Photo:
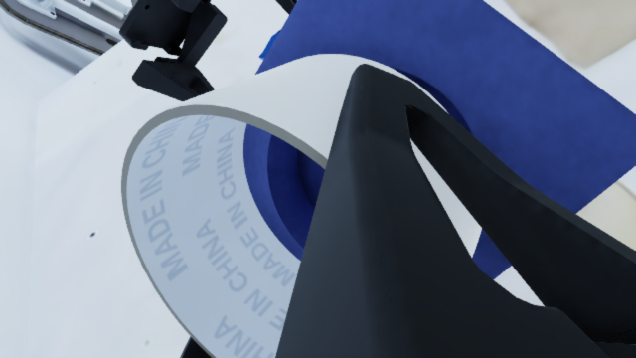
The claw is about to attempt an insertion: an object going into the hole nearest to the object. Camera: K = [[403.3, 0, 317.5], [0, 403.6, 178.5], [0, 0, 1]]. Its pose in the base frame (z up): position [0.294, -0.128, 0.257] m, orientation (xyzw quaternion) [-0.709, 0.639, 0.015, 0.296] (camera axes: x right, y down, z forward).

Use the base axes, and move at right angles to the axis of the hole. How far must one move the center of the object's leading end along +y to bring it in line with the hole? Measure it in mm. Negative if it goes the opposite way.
3.3
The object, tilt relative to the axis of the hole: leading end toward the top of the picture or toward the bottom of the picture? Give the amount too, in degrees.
up, 12°
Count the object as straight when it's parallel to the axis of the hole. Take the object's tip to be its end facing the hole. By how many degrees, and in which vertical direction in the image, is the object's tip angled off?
12° up
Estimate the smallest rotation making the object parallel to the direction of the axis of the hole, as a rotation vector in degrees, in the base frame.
[6, 11, 5]
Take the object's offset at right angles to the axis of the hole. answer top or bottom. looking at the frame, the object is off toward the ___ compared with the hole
top
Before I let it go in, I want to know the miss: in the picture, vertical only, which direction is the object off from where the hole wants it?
Up
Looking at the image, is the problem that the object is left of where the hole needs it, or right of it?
It's right of it.
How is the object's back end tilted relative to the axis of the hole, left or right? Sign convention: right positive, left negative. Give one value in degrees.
-7
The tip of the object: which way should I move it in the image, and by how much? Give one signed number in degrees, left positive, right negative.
7°
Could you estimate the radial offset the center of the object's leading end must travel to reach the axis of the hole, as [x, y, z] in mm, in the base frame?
[-3.2, 3.3, -2.4]
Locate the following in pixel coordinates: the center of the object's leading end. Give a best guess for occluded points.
[342, 190]
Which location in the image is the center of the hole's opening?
[363, 179]
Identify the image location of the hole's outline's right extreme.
[481, 192]
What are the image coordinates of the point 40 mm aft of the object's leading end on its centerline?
[263, 269]
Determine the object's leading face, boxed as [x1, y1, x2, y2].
[238, 54, 484, 299]
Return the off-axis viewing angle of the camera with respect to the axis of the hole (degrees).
23°
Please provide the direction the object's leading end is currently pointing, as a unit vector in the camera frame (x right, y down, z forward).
[0.50, -0.43, 0.75]
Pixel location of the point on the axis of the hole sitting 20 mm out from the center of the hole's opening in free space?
[344, 194]
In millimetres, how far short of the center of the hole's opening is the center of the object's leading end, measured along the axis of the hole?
29.5 mm
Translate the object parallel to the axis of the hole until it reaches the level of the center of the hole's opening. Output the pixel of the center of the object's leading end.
[370, 168]
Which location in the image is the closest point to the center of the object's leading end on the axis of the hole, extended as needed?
[333, 202]
